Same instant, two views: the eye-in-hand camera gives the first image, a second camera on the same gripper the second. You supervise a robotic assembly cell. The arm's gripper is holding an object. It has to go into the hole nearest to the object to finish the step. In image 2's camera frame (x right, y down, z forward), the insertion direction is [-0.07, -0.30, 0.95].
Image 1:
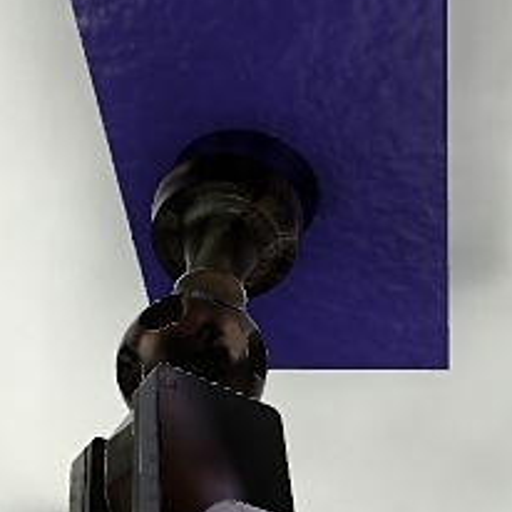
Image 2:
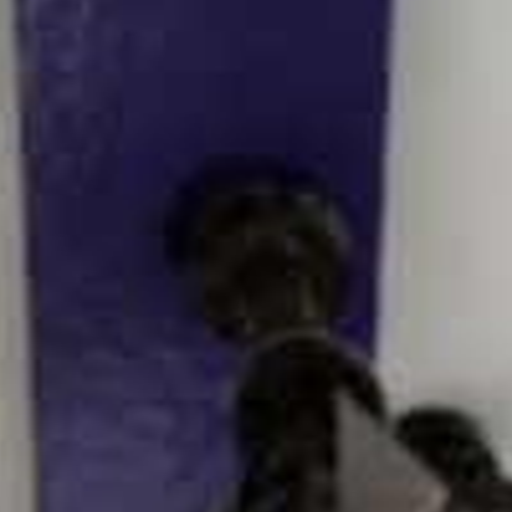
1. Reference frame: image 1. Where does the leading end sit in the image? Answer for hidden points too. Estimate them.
(228, 215)
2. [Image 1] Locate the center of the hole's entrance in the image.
(243, 193)
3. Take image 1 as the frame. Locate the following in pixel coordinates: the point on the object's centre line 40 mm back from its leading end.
(202, 348)
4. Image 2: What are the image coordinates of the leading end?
(262, 252)
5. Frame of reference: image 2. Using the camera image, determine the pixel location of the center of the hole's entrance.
(245, 229)
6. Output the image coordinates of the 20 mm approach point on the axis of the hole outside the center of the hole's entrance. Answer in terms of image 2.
(263, 280)
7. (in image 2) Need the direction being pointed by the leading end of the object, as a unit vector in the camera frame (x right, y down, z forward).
[-0.03, -0.37, 0.93]
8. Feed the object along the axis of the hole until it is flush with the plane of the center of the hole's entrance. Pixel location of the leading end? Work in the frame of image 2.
(255, 232)
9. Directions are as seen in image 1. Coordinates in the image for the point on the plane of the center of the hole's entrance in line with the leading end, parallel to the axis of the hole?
(234, 190)
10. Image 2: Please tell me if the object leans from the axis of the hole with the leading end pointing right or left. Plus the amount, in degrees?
Right, 3°
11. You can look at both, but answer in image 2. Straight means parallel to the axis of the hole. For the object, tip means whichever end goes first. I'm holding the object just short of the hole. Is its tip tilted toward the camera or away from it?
Toward the camera.
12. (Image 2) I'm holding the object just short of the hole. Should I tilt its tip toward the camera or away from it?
Away from the camera.
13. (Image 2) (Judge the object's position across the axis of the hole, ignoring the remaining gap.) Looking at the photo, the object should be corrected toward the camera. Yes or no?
Yes
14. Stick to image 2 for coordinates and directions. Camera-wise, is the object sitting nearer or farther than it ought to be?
farther
